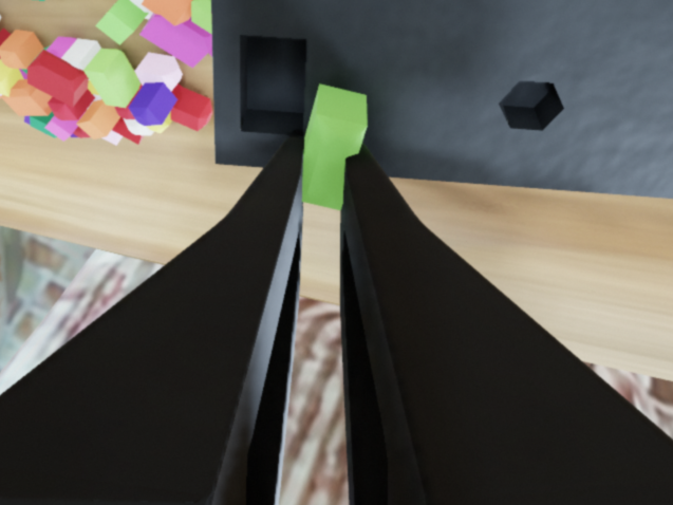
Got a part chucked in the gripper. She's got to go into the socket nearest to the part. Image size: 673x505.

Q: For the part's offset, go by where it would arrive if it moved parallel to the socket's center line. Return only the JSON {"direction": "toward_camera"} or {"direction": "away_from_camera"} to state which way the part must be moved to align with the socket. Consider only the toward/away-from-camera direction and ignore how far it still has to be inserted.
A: {"direction": "toward_camera"}
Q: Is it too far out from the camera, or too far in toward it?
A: Too far out from the camera, 4.9 mm.
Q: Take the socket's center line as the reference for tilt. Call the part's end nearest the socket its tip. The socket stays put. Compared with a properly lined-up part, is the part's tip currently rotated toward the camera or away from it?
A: The tip is rotated 4° away from the camera.
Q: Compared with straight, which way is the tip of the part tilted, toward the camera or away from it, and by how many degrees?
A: Away from the camera, 4°
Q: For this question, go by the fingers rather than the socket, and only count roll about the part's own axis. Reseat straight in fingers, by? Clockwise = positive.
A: -12°
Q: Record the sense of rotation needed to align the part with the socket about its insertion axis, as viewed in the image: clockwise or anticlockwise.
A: anticlockwise
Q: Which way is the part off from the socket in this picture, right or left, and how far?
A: Right, 10.9 mm
